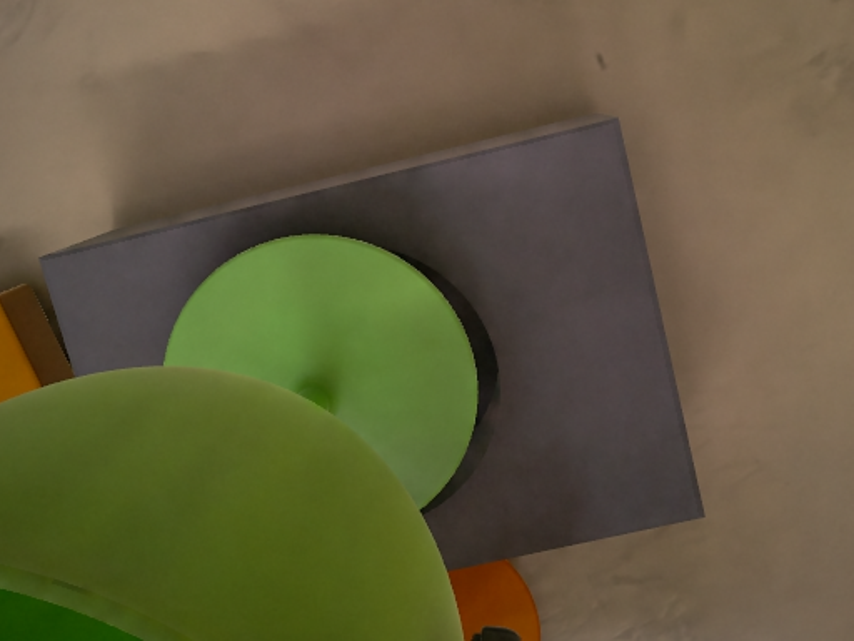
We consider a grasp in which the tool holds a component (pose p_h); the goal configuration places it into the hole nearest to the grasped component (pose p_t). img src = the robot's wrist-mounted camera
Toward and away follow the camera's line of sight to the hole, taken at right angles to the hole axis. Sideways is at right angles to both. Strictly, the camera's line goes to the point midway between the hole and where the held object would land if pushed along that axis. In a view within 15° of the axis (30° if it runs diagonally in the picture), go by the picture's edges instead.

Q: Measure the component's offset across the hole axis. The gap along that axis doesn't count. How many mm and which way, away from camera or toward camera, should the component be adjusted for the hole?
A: 3.9 mm away from the camera.
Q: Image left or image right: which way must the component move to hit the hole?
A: Image right
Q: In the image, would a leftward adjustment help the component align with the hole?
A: No
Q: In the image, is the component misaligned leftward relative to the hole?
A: Yes
